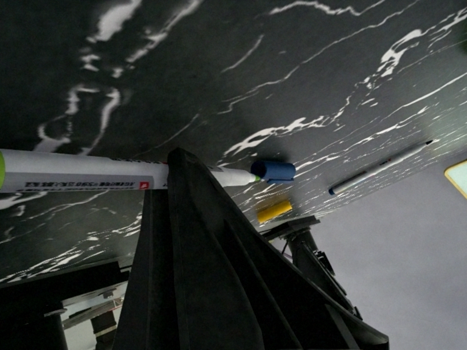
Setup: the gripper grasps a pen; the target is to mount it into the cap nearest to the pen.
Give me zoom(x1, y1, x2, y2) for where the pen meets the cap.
zoom(200, 130, 300, 230)
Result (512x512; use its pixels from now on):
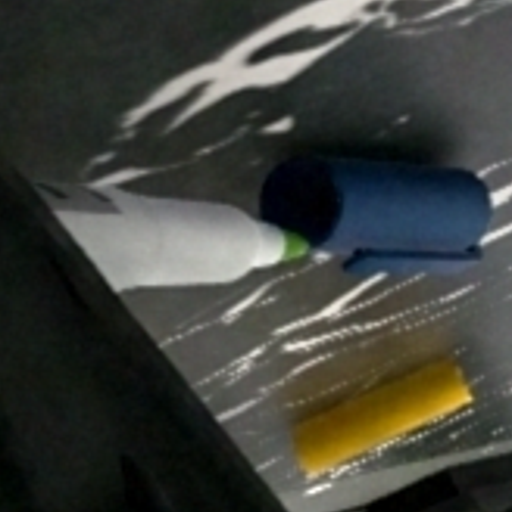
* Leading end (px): (304, 245)
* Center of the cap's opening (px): (300, 203)
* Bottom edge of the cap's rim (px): (298, 245)
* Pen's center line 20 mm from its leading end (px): (206, 243)
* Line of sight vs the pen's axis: 29°
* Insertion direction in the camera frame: [0.56, 0.02, 0.83]
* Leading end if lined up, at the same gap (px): (290, 203)
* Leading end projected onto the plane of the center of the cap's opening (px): (314, 245)
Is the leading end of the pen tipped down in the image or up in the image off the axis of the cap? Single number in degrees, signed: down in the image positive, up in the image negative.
0
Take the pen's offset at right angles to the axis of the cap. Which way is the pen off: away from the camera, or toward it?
toward
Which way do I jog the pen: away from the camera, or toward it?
away
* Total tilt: 0°
